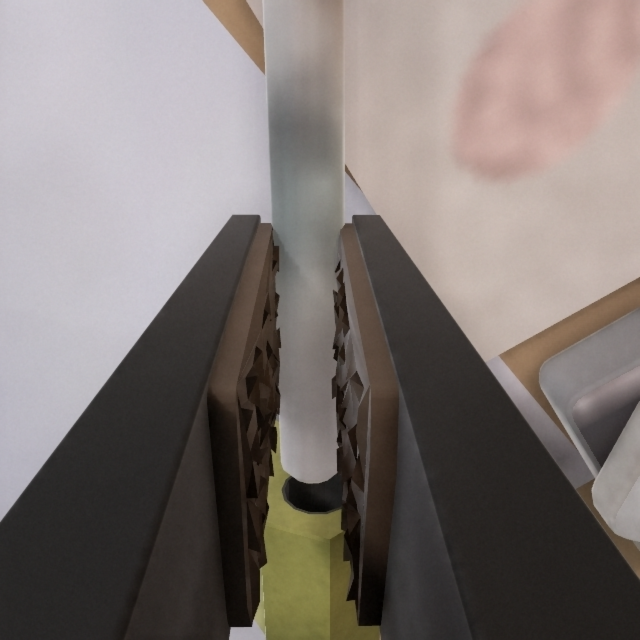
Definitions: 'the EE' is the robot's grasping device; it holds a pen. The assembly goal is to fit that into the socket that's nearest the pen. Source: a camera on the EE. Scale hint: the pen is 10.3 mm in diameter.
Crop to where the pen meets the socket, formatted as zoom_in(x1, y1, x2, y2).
zoom_in(170, 210, 470, 510)
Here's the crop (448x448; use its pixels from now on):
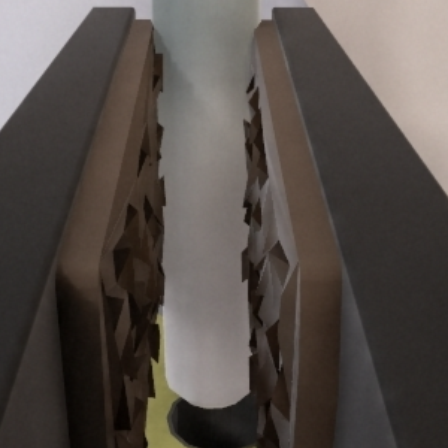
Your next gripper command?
Tilt the pen's rear end 4.5 deg towards the camera, pivoting on its leading end. Shift the pen 0.8 mm right. Then push it straight in.
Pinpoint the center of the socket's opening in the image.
(220, 417)
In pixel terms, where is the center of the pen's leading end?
(213, 391)
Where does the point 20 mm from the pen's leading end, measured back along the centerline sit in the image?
(210, 218)
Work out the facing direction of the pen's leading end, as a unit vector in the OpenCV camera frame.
[0.01, 0.96, 0.29]
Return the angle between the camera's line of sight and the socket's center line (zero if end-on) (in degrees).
51.1
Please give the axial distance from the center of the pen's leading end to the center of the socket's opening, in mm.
3.5
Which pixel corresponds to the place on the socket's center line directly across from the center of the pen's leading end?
(220, 391)
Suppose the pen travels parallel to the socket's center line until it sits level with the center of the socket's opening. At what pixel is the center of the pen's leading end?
(213, 417)
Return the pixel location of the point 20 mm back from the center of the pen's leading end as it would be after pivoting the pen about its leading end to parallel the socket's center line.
(211, 224)
